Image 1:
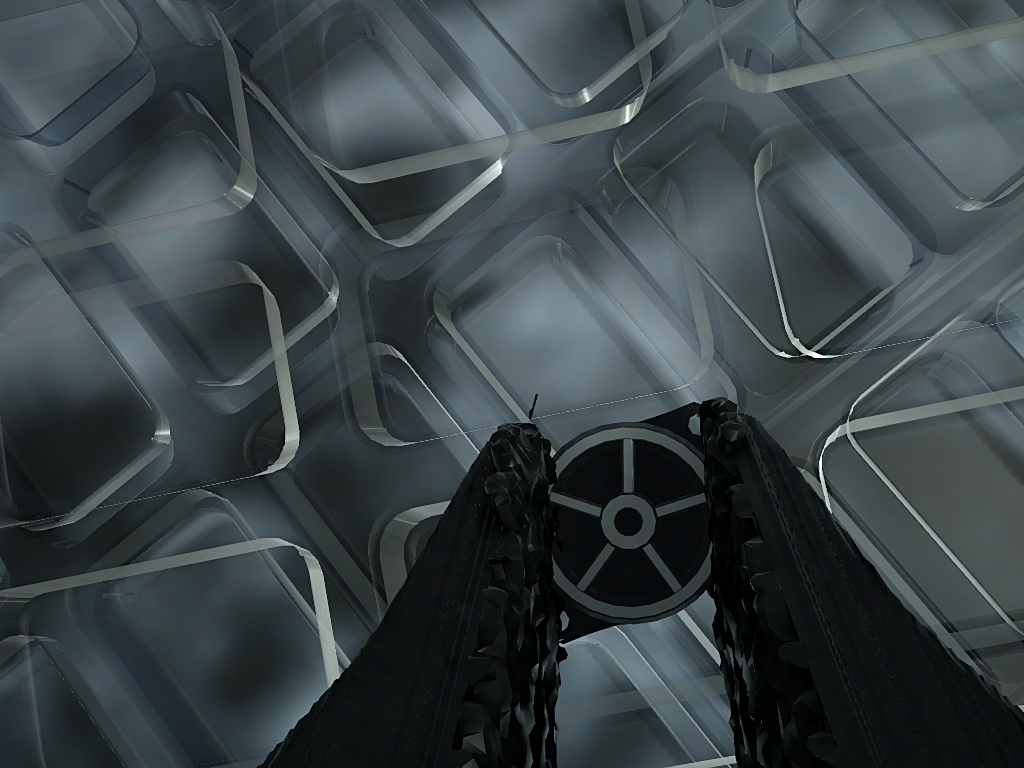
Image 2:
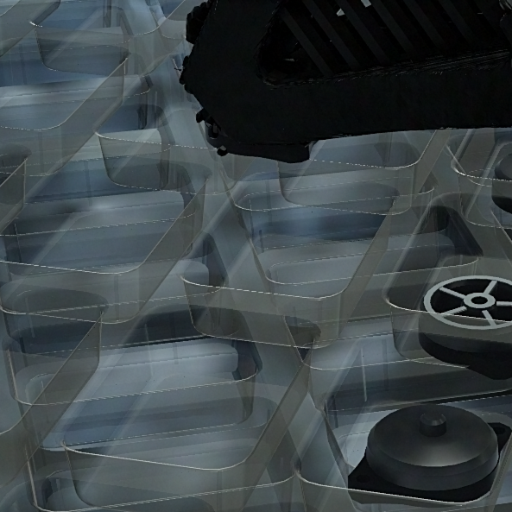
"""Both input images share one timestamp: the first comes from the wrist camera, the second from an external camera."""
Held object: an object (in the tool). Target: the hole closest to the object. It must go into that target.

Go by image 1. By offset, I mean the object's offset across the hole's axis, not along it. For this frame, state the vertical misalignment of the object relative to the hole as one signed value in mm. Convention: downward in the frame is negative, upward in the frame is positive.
+8 mm
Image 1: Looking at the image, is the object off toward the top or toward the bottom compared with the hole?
It's off toward the top of the image.
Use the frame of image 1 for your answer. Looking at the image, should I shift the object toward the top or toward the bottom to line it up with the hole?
Shift it toward the bottom of the image.
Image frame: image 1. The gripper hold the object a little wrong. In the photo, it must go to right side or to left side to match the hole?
Left side
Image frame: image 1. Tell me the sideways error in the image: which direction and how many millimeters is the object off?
Right, 6 mm
